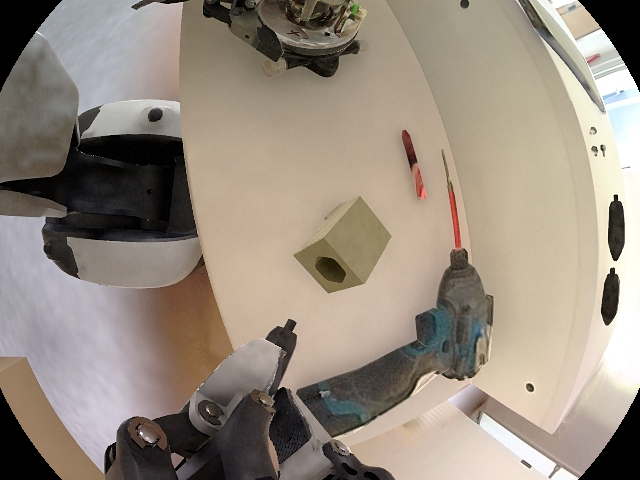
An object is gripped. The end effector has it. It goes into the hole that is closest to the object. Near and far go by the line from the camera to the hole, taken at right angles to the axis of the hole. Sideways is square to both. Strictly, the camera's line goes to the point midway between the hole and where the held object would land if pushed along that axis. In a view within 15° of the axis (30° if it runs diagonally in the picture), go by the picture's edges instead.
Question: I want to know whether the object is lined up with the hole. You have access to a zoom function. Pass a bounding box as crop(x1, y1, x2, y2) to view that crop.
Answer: crop(250, 220, 410, 380)
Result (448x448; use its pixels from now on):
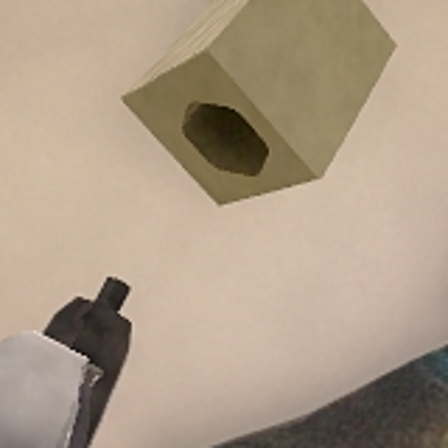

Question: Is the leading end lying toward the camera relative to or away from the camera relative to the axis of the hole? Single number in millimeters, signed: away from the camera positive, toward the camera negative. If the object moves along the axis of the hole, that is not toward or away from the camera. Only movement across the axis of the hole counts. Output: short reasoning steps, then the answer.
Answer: Leading end at (119, 284), hole at (223, 140)
Gap along the axis ≈ 35.0 mm
Pushed straight in, it lands at (210, 164)
Its miss has a component of 27.3 px away from the camera
Scale that way ≈ 2.58 px/mm
Offset = 27.3 / 2.58 = 10.6 mm
Answer: +10.6

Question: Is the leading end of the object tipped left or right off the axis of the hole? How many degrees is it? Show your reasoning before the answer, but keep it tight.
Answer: Leading end at (119, 284)
10 mm back along its center line: (96, 327)
If it were straight, that would be at (89, 322)
The difference has a component of 9.0 px right
At about 5.3 px/mm, that's 9.0 / 5.3 = 1.7 mm
Its rear end leans asin(1.7 / 10) = 10° that way, so its leading end points left
Answer: left, 10 degrees

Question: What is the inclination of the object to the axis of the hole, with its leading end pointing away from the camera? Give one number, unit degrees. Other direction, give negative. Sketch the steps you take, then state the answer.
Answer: Leading end at (119, 284)
10 mm back along its center line: (96, 327)
If it were straight, that would be at (89, 322)
The difference has a component of 0.2 px away from the camera
At about 1.39 px/mm, that's 0.2 / 1.39 = 0.1 mm
Its rear end leans asin(0.1 / 10) = 1° that way, so its leading end points toward the camera
Answer: -1
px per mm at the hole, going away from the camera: 2.7
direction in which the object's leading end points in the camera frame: [0.38, -0.68, 0.62]
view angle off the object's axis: 71 degrees
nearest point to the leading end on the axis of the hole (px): (127, 265)
